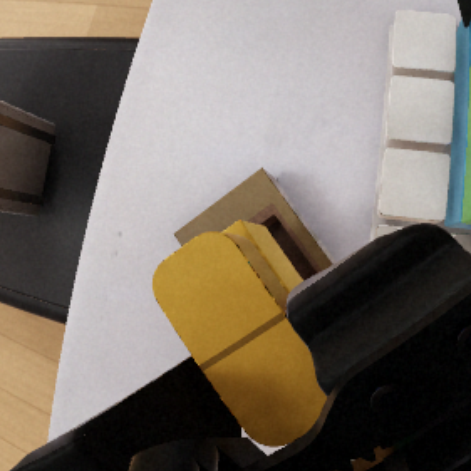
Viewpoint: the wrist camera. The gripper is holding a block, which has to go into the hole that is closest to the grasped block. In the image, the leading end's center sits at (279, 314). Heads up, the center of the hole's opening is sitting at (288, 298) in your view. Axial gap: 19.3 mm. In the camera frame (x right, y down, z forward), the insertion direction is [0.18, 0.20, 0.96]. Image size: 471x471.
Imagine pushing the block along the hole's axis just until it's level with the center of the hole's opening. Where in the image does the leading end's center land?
(287, 308)
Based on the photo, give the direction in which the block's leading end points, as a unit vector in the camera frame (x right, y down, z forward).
[0.18, 0.21, 0.96]
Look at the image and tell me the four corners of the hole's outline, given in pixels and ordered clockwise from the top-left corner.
(214, 257), (274, 213), (365, 338), (302, 380)
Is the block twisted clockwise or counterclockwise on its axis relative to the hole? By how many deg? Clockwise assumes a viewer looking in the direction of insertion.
clockwise, 1°
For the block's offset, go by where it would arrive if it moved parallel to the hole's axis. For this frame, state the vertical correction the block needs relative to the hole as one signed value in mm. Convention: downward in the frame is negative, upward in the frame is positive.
+4.2 mm
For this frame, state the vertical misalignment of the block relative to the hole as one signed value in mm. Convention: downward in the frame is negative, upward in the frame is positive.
-4.2 mm
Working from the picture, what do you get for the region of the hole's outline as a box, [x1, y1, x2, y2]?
[214, 213, 365, 380]
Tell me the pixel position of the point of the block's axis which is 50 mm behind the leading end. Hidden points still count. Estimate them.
(247, 338)
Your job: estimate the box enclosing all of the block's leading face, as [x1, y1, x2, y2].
[202, 224, 360, 401]
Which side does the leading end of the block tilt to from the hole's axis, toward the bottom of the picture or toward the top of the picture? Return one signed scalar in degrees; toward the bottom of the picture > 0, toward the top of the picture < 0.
0
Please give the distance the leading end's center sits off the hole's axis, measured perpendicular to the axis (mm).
4.2 mm
